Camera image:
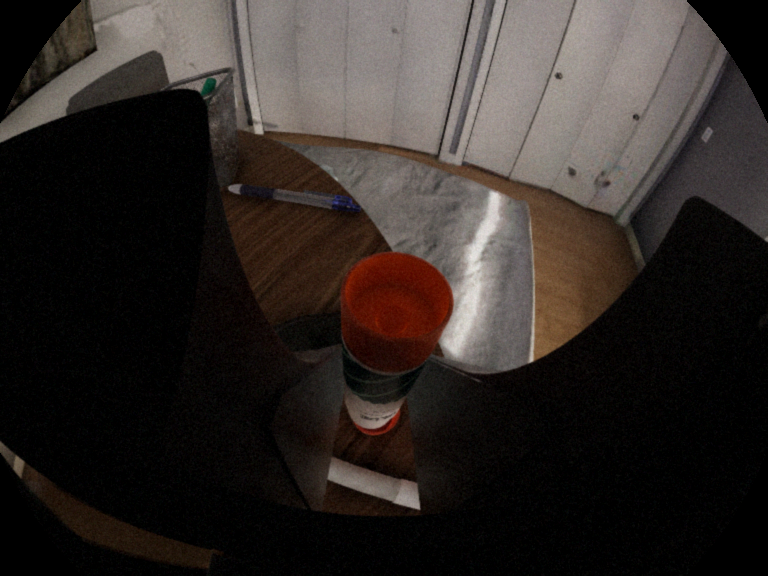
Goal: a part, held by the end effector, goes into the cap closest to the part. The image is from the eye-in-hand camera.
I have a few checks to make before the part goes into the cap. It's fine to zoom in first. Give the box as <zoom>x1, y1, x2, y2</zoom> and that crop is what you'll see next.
<zoom>320, 320, 450, 450</zoom>
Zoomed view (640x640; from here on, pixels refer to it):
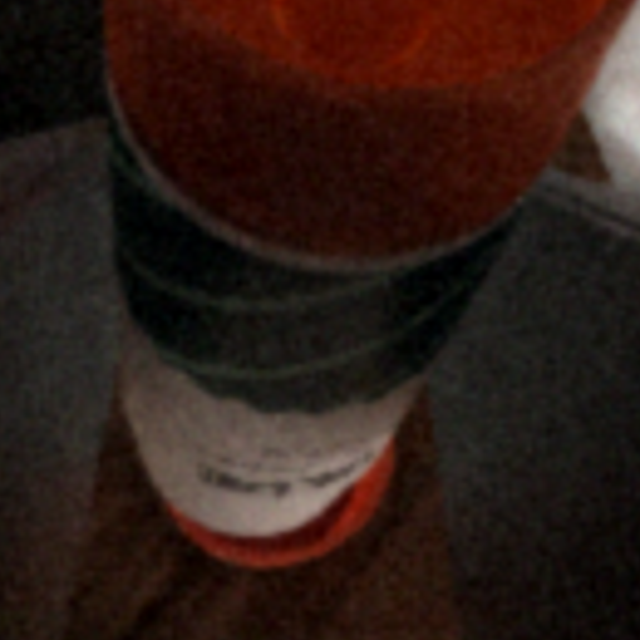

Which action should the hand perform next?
Swing the part's back end 8 deg down in the image, pivoting on its leading end. Shift the part 2.7 mm right and 1.0 mm down in the image. Then slide it straight in.

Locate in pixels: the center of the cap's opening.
(272, 443)

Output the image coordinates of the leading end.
(249, 429)

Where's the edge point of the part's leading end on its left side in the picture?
(137, 425)

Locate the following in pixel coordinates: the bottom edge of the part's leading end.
(248, 535)

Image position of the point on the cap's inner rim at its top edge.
(273, 335)

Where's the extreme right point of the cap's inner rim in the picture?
(384, 443)

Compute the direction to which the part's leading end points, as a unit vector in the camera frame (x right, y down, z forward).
[-0.11, 0.63, 0.77]

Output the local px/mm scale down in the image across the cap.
8.9

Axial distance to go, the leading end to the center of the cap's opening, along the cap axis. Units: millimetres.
Can't tell exactly from nearly end-on: probably 0 to 15 mm. A look from the side would help.

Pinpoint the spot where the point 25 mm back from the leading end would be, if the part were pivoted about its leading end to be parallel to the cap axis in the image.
(259, 395)

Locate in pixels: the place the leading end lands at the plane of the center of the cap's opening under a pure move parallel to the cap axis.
(247, 433)

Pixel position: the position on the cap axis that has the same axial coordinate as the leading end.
(274, 439)

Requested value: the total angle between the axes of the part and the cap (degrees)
8
